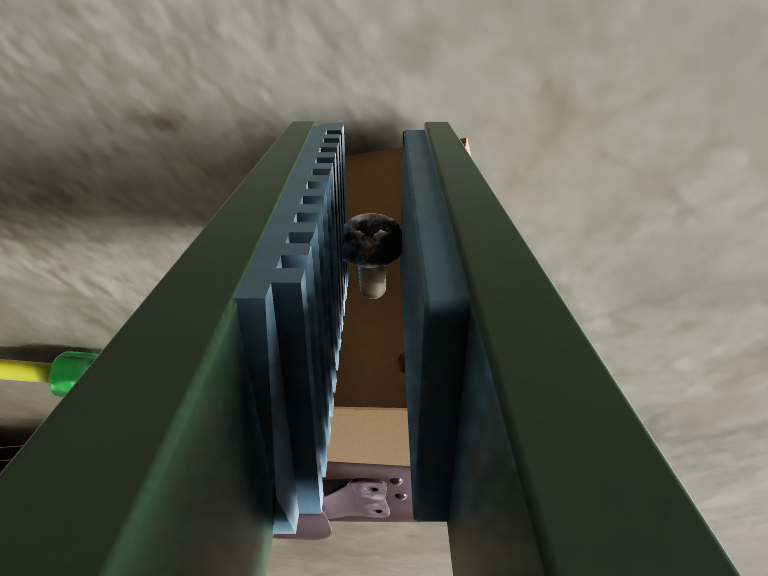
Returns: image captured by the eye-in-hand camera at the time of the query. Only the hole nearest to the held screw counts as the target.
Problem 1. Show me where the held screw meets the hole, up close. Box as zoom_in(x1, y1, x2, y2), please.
zoom_in(290, 150, 550, 410)
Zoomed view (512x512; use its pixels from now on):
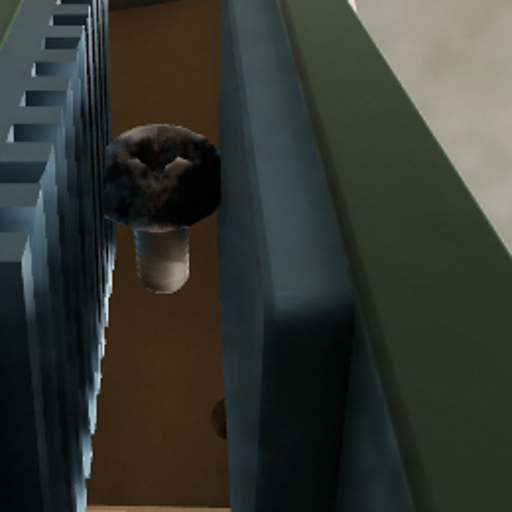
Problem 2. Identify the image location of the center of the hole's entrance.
(238, 416)
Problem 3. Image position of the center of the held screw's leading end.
(163, 276)
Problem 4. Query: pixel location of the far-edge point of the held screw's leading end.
(155, 258)
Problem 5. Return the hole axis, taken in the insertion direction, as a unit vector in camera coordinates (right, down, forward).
[0.29, 0.63, 0.72]
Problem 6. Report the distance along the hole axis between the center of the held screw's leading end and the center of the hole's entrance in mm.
24 mm
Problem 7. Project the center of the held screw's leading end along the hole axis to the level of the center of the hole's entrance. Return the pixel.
(238, 430)
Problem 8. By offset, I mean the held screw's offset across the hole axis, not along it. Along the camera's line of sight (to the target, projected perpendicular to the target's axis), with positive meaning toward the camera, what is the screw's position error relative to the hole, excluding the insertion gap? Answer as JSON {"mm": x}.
{"mm": 2}
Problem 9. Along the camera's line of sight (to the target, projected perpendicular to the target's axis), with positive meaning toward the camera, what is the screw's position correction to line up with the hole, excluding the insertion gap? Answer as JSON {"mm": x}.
{"mm": -2}
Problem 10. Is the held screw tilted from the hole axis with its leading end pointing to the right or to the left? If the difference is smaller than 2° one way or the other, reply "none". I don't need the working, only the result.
Left
